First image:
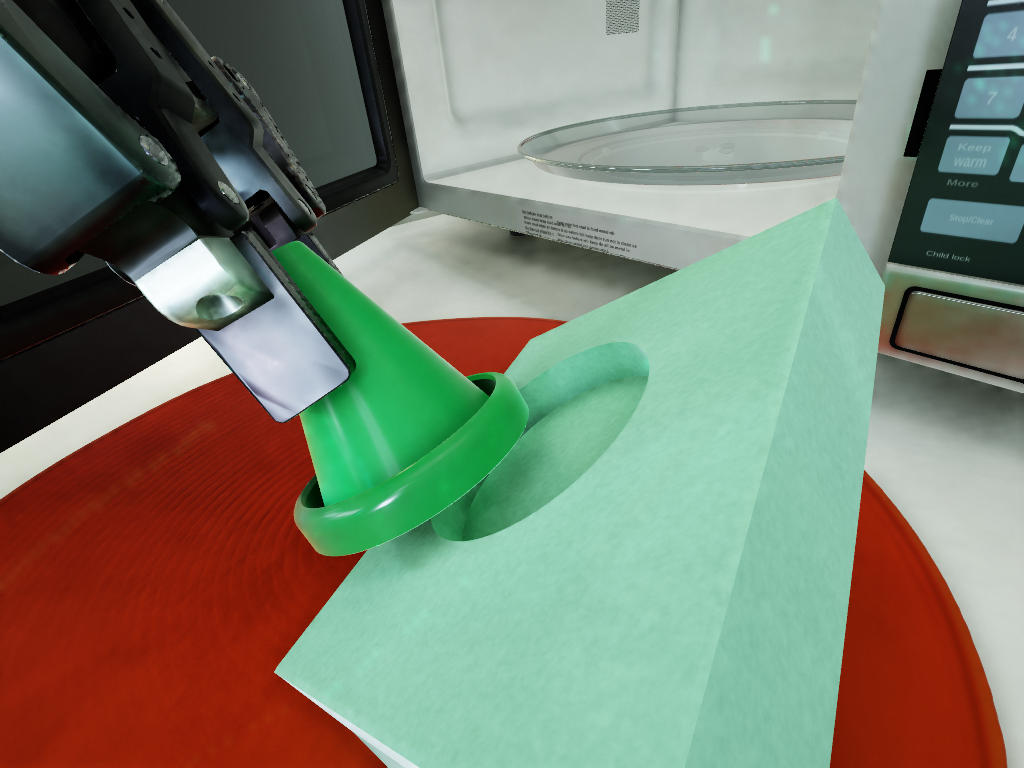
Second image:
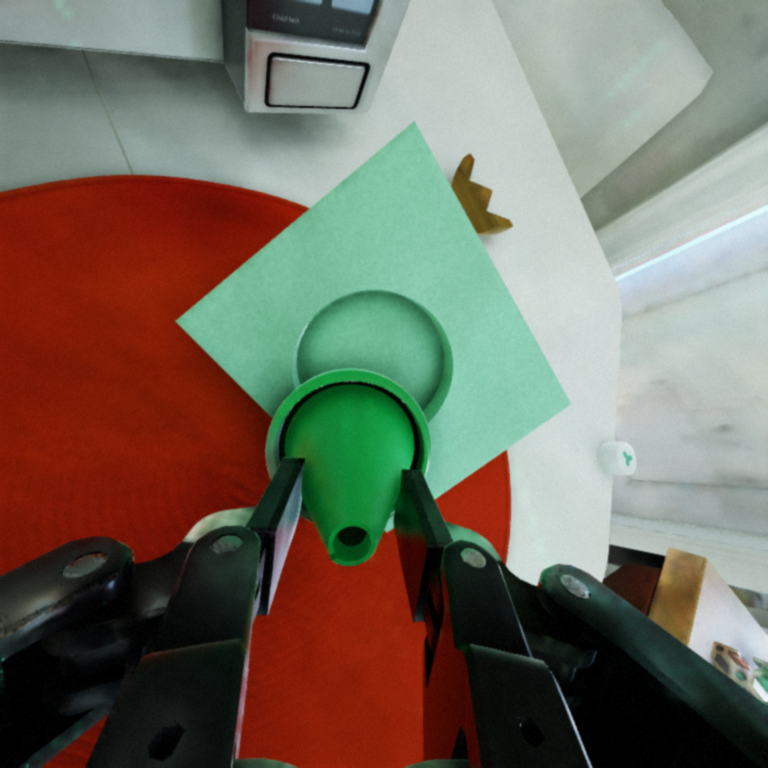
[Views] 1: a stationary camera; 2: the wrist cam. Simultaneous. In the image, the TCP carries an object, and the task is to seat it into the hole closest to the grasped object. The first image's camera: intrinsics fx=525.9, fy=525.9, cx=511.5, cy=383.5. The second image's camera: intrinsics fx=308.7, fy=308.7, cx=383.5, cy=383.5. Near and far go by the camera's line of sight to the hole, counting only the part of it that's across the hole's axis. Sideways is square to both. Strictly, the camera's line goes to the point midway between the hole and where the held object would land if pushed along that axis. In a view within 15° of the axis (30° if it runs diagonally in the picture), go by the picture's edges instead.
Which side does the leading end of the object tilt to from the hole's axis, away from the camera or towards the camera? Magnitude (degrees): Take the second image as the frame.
away, 10 degrees
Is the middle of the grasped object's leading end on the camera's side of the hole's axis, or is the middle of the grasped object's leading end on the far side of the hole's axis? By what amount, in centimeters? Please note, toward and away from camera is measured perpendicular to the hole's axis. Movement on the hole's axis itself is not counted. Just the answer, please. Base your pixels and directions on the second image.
far side, 2.90 cm
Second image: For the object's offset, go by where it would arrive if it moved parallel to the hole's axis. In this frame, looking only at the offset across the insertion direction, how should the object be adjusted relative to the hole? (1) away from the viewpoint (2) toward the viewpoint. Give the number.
2
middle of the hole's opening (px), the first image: [532, 431]
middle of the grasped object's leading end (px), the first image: [422, 467]
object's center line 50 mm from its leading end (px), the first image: [322, 316]
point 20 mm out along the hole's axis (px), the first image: [485, 377]
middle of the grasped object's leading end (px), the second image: [350, 445]
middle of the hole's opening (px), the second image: [375, 373]
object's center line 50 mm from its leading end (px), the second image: [351, 502]
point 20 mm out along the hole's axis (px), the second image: [380, 388]
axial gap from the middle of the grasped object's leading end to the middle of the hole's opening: 0.90 cm
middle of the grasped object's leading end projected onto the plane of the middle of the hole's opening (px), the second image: [350, 436]
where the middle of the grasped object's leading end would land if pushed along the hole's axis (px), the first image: [443, 488]
